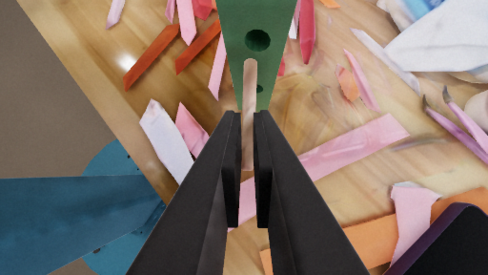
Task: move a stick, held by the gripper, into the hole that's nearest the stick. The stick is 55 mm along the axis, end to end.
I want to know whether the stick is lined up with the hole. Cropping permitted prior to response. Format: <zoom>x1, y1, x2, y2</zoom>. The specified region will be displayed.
<zoom>190, 0, 310, 120</zoom>
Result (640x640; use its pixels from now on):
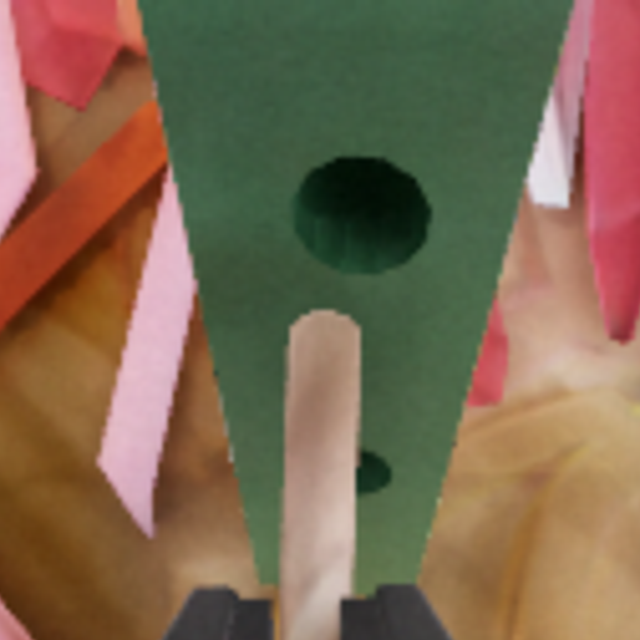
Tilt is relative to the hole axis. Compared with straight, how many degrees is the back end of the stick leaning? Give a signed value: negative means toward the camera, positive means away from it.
+13°
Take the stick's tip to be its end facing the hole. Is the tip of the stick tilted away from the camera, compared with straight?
No
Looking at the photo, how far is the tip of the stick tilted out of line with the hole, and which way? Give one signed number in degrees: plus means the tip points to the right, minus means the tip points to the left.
-6°
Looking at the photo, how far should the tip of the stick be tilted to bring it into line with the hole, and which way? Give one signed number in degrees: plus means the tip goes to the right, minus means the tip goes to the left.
6°
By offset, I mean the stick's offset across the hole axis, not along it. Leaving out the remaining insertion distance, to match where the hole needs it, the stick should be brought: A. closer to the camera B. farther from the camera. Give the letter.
A
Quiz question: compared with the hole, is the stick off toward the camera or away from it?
Away from it
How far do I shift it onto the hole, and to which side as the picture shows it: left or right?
1.8 mm to the right
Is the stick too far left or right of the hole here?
left
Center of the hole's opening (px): (360,220)
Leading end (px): (325,326)
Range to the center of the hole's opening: 8.8 cm
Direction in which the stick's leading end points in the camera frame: [0.04, -1.00, -0.01]
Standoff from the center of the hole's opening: 0.84 cm
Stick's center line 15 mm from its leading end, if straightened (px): (304,468)
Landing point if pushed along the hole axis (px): (336,251)
